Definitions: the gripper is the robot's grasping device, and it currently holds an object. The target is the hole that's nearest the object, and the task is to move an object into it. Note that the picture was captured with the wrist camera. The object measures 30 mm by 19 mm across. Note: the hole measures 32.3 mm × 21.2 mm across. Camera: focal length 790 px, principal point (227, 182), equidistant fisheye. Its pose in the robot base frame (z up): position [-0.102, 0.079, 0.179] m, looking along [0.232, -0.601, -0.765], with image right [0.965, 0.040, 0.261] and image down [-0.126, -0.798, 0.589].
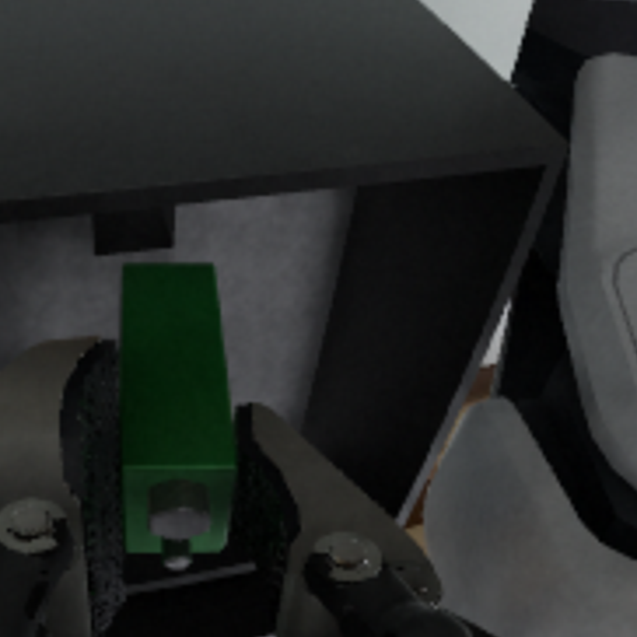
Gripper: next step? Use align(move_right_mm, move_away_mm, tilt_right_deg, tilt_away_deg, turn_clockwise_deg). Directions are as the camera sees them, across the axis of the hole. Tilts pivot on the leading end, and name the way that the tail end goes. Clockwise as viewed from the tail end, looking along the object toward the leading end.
align(-0.2, -1.9, 10, 3, 0)

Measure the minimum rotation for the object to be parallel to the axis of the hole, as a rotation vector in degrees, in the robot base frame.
[1, 10, 0]

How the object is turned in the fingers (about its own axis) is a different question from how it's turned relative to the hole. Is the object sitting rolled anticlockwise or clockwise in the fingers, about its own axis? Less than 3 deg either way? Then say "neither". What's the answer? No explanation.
neither

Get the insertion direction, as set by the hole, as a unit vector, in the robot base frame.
[0.00, 0.00, -1.00]

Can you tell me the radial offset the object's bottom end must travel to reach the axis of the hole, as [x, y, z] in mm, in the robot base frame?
[-0.5, 1.8, 0.0]

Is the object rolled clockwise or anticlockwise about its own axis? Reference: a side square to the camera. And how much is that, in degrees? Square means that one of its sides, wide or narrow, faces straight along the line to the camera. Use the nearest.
clockwise, 3 deg

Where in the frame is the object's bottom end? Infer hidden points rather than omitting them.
(166, 311)

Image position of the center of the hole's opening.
(134, 203)

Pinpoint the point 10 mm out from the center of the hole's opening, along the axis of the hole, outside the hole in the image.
(141, 229)

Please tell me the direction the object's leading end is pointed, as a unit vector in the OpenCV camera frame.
[-0.09, -0.58, 0.81]

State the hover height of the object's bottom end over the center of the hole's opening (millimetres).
36 mm

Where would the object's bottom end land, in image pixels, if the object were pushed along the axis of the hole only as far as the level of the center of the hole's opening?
(136, 208)

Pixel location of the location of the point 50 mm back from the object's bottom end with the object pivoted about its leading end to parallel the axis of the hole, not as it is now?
(227, 513)

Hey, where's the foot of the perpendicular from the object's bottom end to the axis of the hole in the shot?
(163, 306)

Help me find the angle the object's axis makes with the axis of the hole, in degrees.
10 deg
